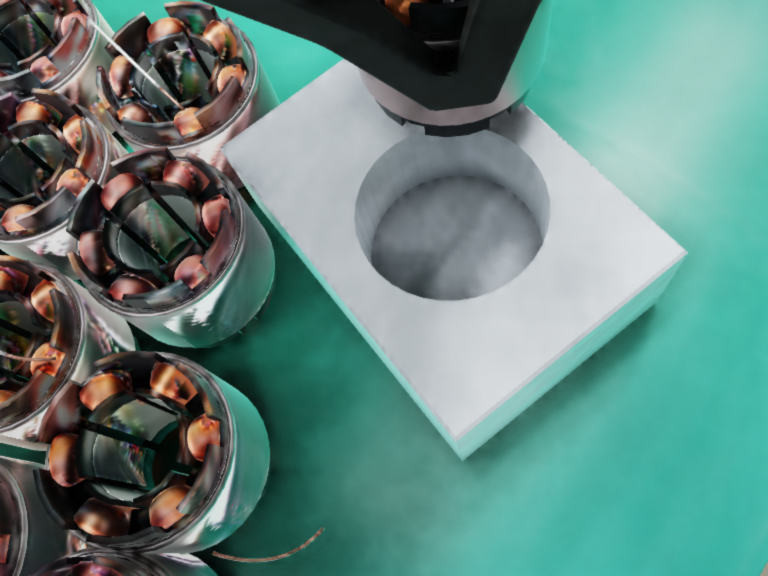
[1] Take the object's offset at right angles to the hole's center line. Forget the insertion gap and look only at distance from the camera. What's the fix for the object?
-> Move it toward the camera.
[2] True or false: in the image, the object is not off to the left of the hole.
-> True
